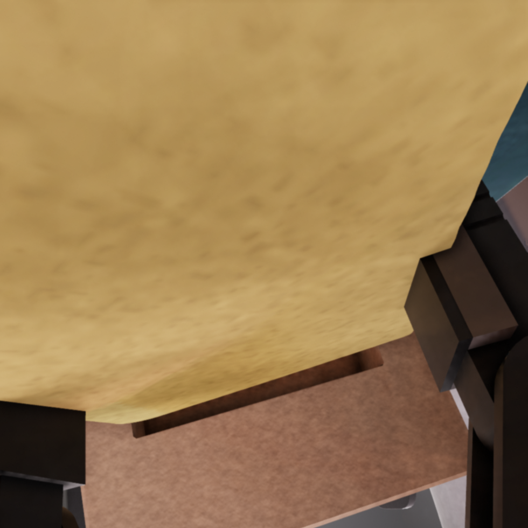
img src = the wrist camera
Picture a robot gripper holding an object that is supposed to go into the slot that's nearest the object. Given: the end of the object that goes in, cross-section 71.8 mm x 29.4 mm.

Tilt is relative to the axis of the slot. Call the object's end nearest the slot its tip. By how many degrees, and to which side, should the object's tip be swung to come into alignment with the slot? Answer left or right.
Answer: 13 degrees, left
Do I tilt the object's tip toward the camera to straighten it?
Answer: Yes.
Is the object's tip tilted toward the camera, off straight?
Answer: No.
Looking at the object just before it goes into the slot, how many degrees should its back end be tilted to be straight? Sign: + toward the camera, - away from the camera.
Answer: -6°
